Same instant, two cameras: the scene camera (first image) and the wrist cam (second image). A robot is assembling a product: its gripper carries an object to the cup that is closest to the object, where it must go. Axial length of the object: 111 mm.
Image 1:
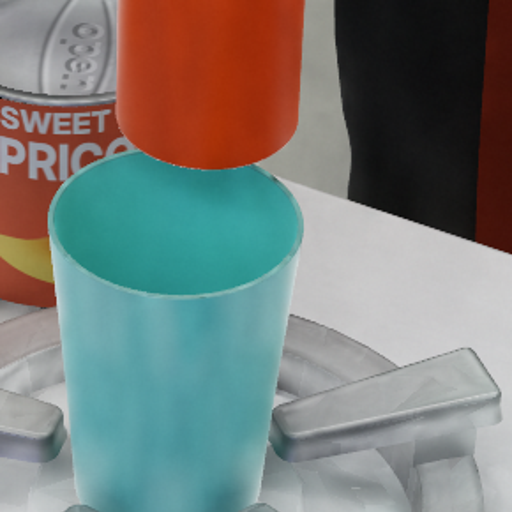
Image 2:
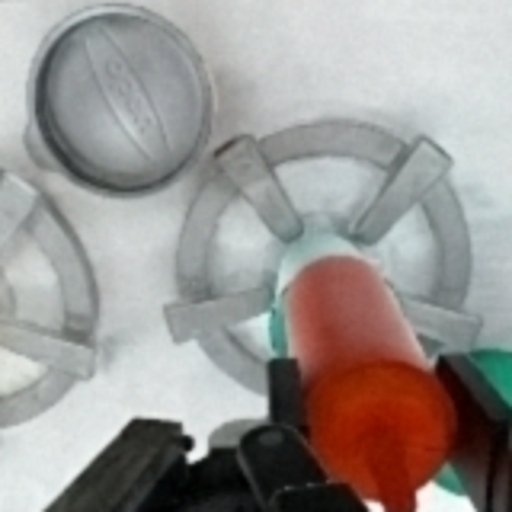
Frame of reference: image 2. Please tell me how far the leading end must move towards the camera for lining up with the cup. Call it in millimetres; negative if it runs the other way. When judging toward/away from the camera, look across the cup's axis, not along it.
-13.8
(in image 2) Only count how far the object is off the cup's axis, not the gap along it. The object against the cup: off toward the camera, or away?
toward the camera
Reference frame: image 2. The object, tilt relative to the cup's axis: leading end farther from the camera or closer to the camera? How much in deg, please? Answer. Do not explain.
1 degree closer
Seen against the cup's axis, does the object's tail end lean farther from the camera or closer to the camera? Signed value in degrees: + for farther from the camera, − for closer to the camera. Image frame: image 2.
1
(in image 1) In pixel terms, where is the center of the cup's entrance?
(176, 219)
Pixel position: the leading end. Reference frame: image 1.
(207, 118)
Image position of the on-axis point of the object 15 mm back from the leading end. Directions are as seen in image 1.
(209, 52)
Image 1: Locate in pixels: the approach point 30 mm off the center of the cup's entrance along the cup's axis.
(180, 88)
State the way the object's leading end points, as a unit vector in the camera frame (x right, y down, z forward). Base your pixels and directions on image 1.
[-0.08, 0.77, 0.64]
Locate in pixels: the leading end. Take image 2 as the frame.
(336, 305)
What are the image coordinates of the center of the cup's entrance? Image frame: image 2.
(337, 328)
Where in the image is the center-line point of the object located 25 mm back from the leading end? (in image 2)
(345, 333)
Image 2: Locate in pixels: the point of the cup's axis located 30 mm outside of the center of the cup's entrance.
(347, 361)
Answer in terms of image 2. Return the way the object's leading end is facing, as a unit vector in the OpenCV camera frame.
[0.03, -0.37, 0.93]
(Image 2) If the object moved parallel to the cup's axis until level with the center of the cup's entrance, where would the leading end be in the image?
(332, 291)
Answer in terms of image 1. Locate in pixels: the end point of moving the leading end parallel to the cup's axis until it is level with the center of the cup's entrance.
(204, 180)
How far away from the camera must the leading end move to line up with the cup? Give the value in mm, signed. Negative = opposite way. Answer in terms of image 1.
-12.9
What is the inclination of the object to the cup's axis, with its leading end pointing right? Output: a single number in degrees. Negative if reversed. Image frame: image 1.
0
